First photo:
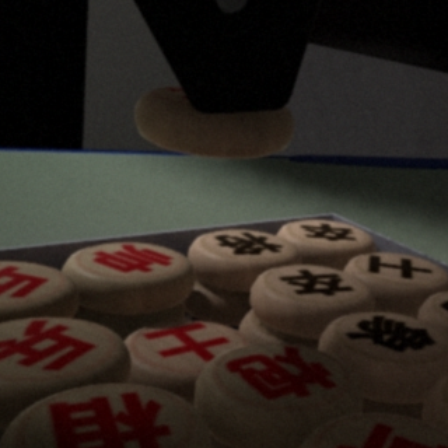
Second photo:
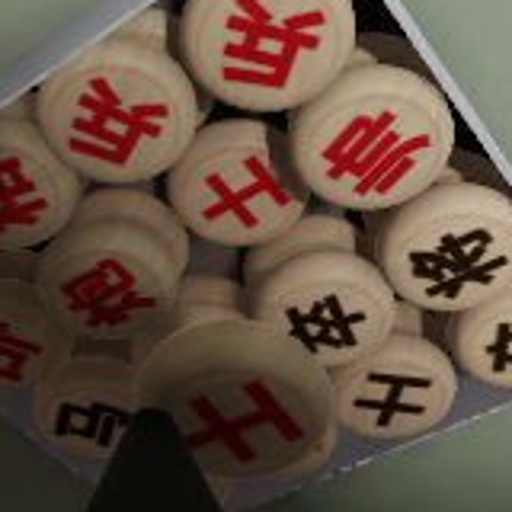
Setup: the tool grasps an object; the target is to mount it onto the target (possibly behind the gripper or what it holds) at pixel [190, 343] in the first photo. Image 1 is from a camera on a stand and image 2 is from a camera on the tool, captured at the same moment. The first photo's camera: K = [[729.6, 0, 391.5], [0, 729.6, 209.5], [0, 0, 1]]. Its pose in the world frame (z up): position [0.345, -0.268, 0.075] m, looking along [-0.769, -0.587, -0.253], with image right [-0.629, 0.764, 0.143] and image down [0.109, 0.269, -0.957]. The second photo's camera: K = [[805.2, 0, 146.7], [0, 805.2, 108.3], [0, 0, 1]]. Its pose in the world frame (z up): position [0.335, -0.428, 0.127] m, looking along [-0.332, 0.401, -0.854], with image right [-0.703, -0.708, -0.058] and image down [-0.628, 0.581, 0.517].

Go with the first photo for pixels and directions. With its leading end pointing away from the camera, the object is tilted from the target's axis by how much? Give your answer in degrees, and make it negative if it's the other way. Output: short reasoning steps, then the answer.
If it were straight, the object would be seen about 79° from end-on
It's seen about 78° from end-on
Its back end leans 79 - 78 = 1° closer to the camera, so its leading end points farther from the camera
So: 1

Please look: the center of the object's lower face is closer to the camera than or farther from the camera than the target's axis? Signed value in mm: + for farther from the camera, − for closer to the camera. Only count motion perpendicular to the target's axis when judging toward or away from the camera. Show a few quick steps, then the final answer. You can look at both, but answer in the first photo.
The first photo: leading end at [214, 143], target at [190, 343]
The second photo: leading end at [232, 377], target at [238, 197]
Let g be the gap along the axis, d the offset away from the first photo's camera, and s the offset to the right in the first photo
s ≈ 1.4 mm
In the first photo it looks 34.3 mm out along the axis: 0.9 g + 0.44 d = 34.3
In the second photo it looks -2.5 mm across the axis (right is positive): 1.0 d + 0.01 s = -2.5
Solving: g = 39.3 mm, d = -2.5 mm
So: -2.5

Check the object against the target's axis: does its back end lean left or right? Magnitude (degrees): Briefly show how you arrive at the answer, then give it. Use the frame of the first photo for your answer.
Leading end at [214, 143]
10 mm back along its center line: [219, 86]
If it were straight, that would be at [219, 86]
The difference has a component of 0.6 px left
At about 6.05 px/mm, that's 0.6 / 6.05 = 0.1 mm
Its back end leans asin(0.1 / 10) = 1° that way, so its leading end points right
So: left, 1°

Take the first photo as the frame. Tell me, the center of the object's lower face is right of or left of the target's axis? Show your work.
Leading end at [214, 143], target at [190, 343]
Gap along the axis ≈ 39.6 mm
Pushed straight on, it lands at [197, 349]
Its miss has a component of 7.6 px right
Scale that way ≈ 5.46 px/mm
Offset = 7.6 / 5.46 = 1.4 mm
So: right

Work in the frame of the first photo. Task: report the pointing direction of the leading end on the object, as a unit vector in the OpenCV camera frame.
[-0.14, 0.95, 0.27]

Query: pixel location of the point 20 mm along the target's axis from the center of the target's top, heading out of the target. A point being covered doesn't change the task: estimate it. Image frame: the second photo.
[243, 273]

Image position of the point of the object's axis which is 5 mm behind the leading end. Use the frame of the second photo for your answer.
[232, 406]

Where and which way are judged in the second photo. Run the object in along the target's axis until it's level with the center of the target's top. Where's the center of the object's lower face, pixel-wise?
[225, 204]

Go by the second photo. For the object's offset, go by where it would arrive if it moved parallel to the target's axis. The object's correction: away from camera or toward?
Toward the camera.
